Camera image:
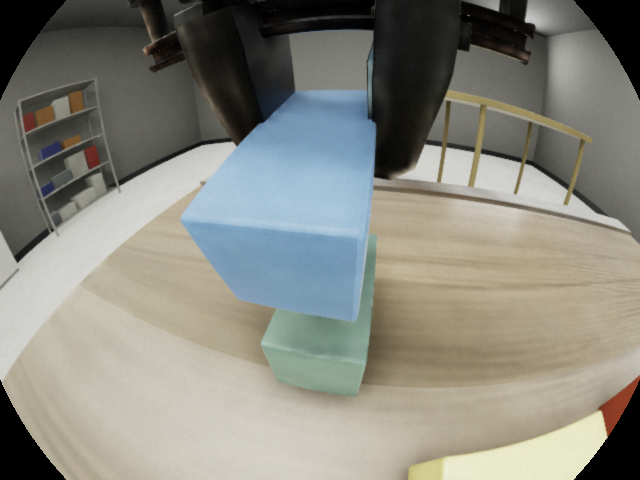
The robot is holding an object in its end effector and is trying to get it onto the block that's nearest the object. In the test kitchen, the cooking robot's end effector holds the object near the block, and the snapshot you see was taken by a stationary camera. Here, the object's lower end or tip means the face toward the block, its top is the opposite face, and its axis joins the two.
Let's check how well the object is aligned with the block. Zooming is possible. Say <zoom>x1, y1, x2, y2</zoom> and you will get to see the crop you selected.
<zoom>110, 50, 480, 420</zoom>
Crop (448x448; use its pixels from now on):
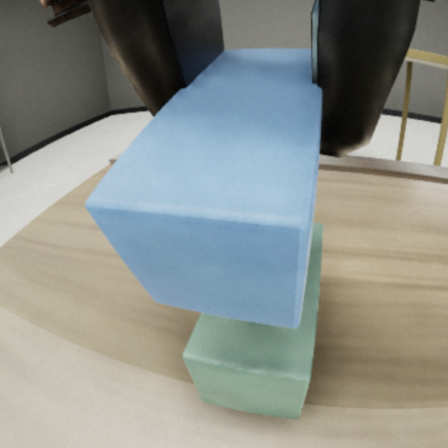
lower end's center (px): x=256, y=199
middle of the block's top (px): x=269, y=275
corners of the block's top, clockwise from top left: x=245, y=215, x=324, y=222, x=311, y=380, x=178, y=356
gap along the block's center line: 24 mm
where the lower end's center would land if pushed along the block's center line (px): x=258, y=273
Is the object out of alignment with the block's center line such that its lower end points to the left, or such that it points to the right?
right
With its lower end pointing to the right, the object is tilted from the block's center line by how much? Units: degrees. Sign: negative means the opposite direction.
+3
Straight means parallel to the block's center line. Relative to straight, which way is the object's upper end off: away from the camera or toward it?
Its upper end is off toward the camera.
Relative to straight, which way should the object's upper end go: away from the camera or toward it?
Its upper end should go away from the camera.
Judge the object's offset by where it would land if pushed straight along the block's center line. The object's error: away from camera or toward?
Away from the camera.
